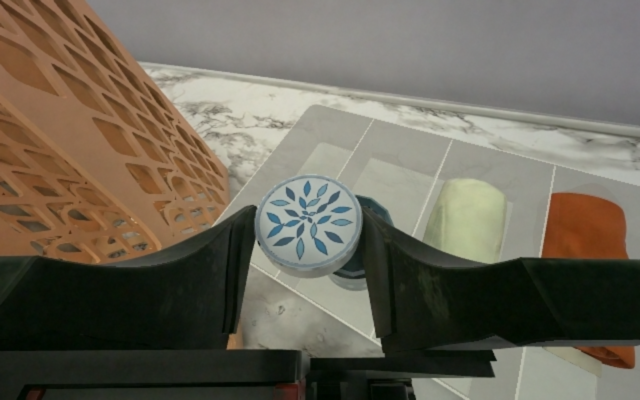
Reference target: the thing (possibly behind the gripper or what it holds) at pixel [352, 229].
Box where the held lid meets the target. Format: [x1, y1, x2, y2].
[190, 130, 440, 380]
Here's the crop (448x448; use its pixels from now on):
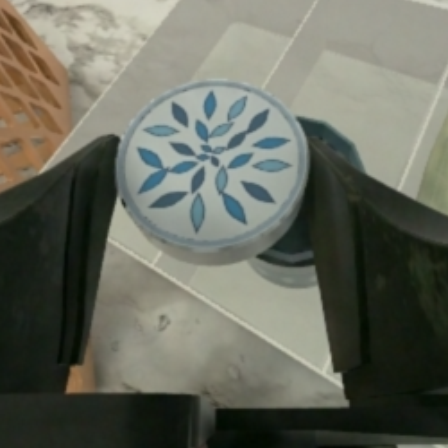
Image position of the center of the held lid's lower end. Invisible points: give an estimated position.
[215, 175]
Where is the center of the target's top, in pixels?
[290, 178]
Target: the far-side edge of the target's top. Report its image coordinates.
[270, 117]
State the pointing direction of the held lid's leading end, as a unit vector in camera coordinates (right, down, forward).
[0.05, 0.54, 0.84]
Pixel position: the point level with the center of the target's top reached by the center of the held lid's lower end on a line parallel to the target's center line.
[222, 189]
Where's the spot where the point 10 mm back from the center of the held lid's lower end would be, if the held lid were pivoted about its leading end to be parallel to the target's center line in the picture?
[209, 163]
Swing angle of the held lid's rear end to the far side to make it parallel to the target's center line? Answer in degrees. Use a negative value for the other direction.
-2
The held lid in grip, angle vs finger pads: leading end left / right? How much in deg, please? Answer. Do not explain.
4° right
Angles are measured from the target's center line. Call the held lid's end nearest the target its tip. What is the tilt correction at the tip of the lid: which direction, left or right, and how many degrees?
Right, 6°
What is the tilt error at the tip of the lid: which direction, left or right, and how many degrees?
Left, 6°
